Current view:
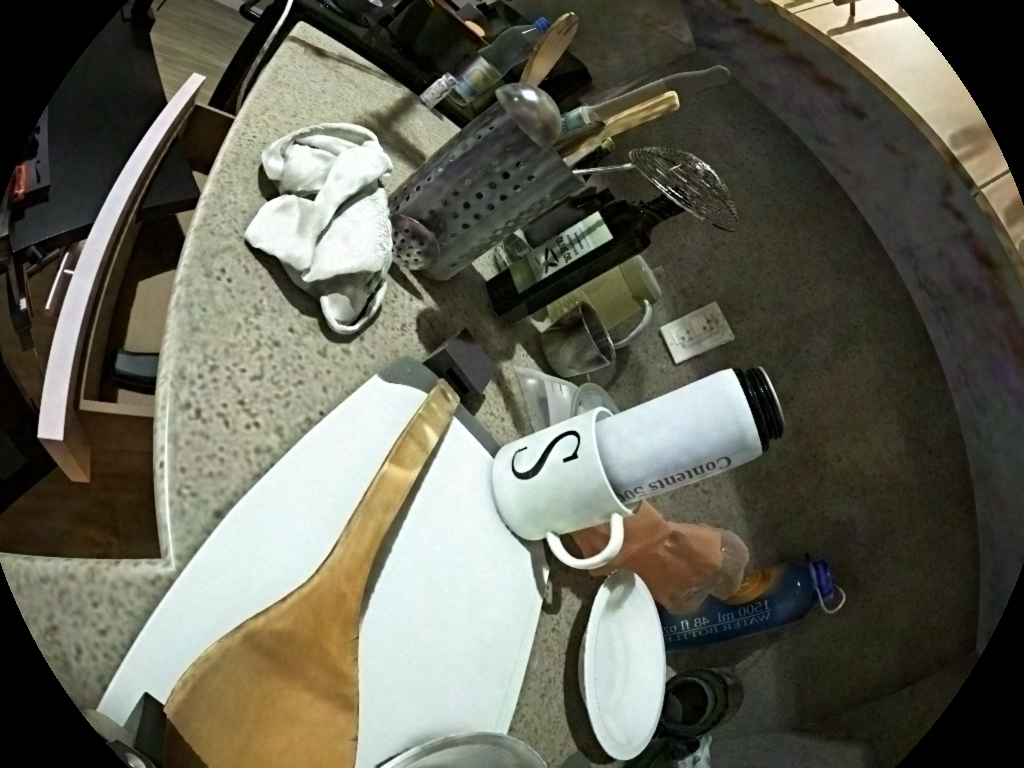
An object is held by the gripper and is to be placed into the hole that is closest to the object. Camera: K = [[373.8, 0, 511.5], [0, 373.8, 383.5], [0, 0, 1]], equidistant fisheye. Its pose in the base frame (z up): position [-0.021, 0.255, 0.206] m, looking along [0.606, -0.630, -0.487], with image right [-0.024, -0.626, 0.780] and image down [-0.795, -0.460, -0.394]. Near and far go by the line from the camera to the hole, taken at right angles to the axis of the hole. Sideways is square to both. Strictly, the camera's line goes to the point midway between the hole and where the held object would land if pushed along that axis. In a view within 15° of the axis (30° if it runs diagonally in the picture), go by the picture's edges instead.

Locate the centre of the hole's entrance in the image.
(457, 381)
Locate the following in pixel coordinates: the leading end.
(449, 389)
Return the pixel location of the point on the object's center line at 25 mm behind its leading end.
(442, 401)
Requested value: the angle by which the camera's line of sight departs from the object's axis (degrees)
25.8
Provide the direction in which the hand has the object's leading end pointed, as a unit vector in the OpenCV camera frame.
[0.07, -0.36, 0.93]
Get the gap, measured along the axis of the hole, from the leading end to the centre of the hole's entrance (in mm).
12.8
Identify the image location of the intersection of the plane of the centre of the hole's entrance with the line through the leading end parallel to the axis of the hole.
(455, 381)
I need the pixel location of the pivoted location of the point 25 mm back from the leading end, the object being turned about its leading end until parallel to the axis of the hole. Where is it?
(436, 405)
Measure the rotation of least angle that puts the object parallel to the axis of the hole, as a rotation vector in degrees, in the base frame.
[-7, -13, 1]
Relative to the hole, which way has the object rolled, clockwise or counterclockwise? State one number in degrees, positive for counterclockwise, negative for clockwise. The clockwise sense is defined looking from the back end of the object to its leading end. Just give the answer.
2.1
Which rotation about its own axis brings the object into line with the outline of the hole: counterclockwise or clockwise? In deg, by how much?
2.1° clockwise
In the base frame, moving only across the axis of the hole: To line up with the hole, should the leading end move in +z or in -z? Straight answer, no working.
+z
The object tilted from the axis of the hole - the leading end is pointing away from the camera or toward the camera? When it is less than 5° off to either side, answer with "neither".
Away
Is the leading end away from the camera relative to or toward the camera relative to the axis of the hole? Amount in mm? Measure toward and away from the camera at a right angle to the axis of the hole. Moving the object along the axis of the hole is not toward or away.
1.8 mm away
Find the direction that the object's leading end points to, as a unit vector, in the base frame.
[0.85, -0.46, -0.26]
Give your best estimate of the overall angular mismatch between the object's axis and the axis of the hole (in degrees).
14.9
